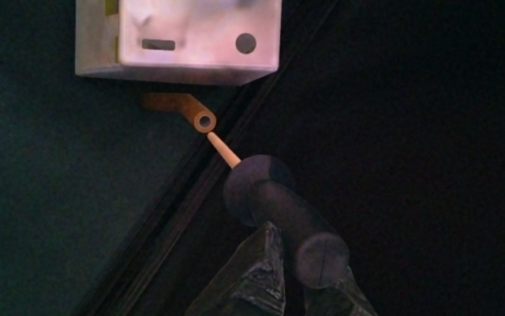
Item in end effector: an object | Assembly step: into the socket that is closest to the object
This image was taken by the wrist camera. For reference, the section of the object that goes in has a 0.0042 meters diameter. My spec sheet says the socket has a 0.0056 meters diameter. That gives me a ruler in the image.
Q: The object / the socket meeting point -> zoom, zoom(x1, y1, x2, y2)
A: zoom(180, 70, 280, 170)
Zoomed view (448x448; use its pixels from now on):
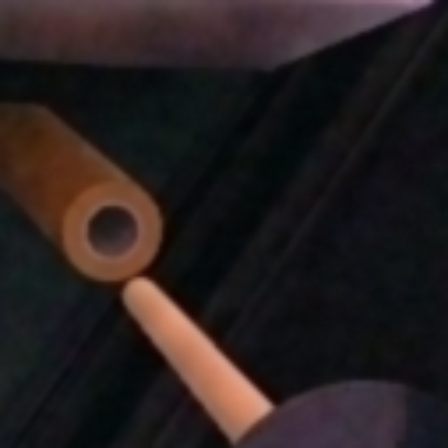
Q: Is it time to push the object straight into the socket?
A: Not yet. Shift the object 4.3 mm up in the image. Then push it straight in.
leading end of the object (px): [138, 293]
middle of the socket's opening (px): [112, 231]
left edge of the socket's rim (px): [86, 233]
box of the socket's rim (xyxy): [86, 205, 138, 257]
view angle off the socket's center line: 16°
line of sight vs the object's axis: 17°
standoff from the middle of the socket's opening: 10.5 mm
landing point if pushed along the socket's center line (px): [117, 271]
